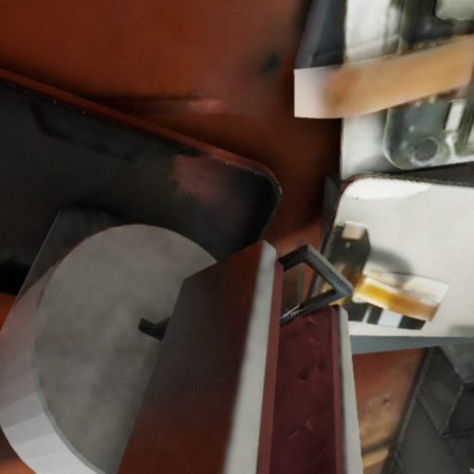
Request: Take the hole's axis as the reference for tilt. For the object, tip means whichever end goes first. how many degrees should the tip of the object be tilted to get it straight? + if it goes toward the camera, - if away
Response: -7°
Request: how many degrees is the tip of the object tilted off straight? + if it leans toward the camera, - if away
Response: +7°
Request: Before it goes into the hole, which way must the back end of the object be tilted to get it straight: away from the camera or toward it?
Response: The back end must be tilted 7° toward the camera.
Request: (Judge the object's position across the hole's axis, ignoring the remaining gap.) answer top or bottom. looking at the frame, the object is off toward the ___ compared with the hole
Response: bottom
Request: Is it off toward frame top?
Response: No
